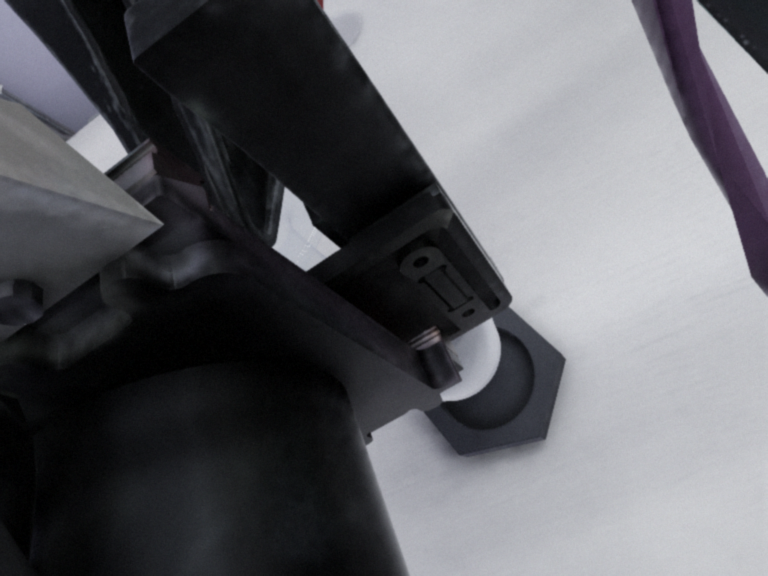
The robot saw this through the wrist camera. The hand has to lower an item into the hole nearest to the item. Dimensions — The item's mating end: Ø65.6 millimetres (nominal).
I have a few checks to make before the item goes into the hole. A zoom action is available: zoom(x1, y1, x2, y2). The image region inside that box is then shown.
zoom(190, 170, 590, 570)
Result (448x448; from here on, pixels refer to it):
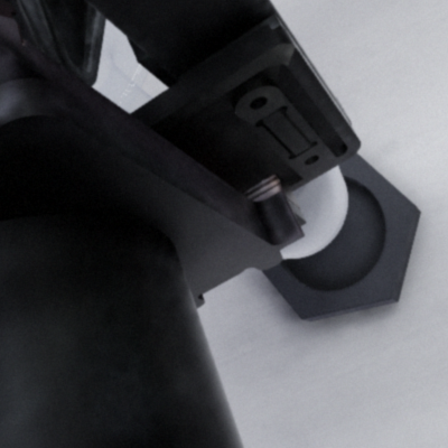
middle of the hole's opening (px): [326, 230]
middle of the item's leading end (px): [294, 203]
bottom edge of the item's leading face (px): [297, 258]
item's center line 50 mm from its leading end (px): [258, 180]
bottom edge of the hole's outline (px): [330, 290]
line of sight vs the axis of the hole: 21°
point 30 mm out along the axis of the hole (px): [308, 219]
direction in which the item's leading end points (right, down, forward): [0.46, 0.33, 0.82]
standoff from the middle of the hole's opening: 16 mm
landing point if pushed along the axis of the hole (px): [304, 209]
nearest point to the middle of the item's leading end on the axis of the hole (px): [317, 224]

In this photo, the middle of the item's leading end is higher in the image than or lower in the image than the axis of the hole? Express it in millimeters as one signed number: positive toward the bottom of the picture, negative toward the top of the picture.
-14

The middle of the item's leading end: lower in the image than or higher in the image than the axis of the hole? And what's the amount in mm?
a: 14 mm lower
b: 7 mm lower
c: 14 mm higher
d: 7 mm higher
c

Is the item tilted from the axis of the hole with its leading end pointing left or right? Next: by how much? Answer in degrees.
0°

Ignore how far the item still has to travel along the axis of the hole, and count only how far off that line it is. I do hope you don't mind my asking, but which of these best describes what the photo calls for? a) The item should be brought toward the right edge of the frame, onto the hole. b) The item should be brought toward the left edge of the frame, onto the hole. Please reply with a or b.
a

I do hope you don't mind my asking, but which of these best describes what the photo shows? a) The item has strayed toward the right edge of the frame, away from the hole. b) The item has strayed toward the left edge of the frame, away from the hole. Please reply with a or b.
b

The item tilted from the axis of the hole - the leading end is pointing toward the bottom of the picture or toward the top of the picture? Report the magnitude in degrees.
0°
